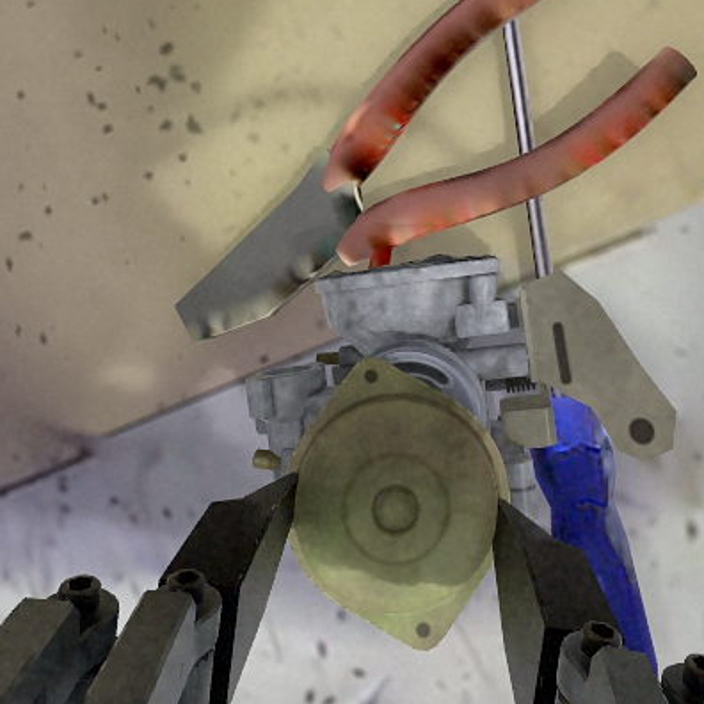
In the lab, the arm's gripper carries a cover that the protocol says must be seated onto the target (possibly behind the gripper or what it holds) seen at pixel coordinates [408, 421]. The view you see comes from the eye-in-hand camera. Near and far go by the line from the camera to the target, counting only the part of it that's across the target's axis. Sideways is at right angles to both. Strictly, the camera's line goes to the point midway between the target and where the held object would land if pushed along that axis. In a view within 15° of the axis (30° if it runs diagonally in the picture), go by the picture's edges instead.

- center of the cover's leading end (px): (396, 498)
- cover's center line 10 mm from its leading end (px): (395, 507)
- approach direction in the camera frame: [0.11, 0.02, 0.99]
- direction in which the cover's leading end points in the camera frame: [-0.01, 0.16, 0.99]
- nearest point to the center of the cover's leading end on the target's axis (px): (406, 426)
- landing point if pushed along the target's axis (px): (399, 492)
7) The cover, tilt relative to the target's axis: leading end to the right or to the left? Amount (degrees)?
2.8° left
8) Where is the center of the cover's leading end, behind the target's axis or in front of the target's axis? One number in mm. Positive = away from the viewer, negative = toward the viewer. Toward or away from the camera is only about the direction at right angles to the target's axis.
16
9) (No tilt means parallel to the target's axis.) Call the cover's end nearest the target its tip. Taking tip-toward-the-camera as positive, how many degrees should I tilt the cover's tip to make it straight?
9.9 degrees
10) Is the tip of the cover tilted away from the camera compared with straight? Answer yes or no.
yes
